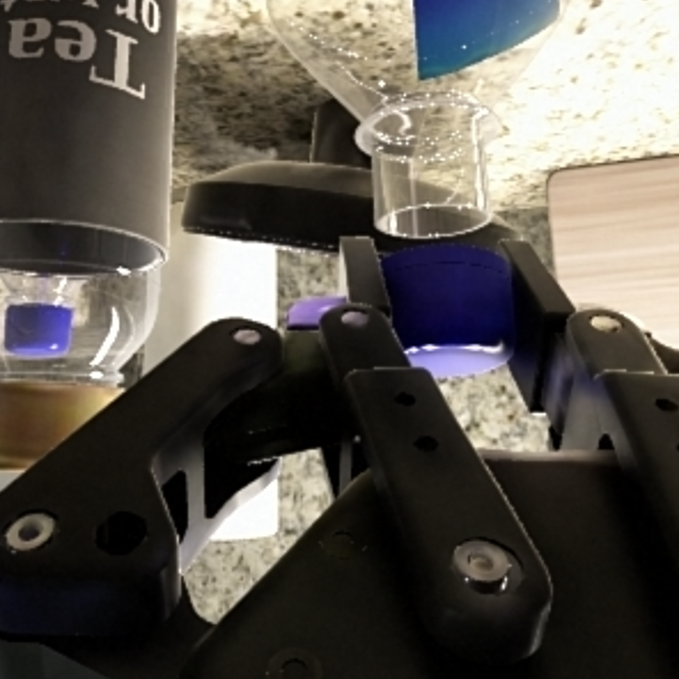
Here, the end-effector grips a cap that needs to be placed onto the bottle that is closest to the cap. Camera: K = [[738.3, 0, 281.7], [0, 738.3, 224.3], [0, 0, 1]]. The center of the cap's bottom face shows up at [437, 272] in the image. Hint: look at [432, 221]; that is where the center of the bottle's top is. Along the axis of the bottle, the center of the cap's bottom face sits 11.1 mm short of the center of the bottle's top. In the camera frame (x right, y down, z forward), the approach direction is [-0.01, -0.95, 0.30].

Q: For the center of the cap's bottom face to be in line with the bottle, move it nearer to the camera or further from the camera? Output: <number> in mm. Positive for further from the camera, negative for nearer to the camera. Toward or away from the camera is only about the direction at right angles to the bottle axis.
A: -1.7

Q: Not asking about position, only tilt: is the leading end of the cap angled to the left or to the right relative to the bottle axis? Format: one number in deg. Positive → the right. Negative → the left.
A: 0

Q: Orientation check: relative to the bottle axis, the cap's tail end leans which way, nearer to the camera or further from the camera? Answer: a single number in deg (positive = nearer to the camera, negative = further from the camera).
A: +9

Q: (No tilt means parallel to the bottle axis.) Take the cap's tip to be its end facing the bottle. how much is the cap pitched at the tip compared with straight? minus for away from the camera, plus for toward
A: -9°
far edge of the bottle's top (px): [434, 237]
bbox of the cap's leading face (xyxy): [368, 243, 509, 296]
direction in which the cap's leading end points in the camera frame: [0.02, -0.90, 0.44]
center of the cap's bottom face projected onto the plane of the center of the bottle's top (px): [434, 223]
